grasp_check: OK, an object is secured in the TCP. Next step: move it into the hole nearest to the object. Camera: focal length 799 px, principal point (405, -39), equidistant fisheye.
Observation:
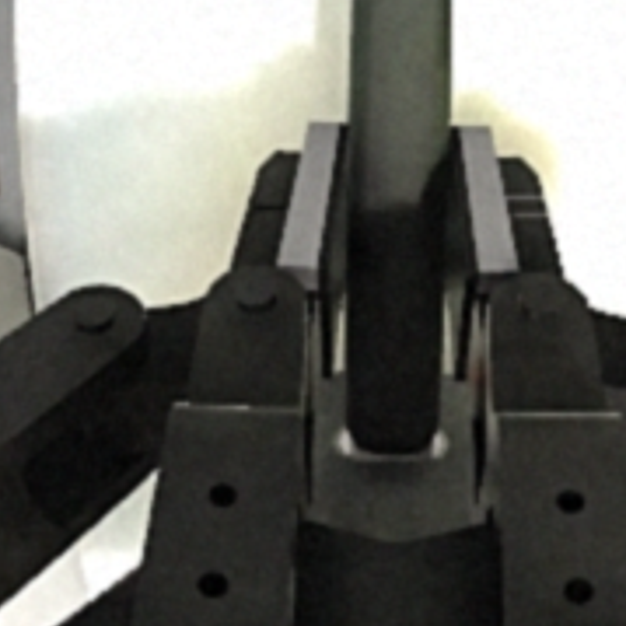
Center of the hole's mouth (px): (391, 441)
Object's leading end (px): (391, 446)
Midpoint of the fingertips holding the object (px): (397, 195)
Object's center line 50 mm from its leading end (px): (397, 192)
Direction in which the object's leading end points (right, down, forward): [-0.02, 1.00, 0.01]
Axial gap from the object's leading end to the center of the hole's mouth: 2.0 mm
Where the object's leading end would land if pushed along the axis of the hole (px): (391, 454)
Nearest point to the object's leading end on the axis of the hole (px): (391, 433)
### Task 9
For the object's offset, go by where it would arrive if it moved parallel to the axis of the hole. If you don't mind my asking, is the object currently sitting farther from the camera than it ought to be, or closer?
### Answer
closer
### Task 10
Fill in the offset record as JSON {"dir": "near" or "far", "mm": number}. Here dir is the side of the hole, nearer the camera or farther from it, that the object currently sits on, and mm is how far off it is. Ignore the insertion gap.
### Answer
{"dir": "near", "mm": 4.2}
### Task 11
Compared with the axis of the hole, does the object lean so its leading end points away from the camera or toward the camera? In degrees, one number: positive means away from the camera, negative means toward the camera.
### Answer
0
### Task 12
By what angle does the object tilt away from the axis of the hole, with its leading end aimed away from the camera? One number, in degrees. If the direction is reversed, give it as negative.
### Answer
0
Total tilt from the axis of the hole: 0°
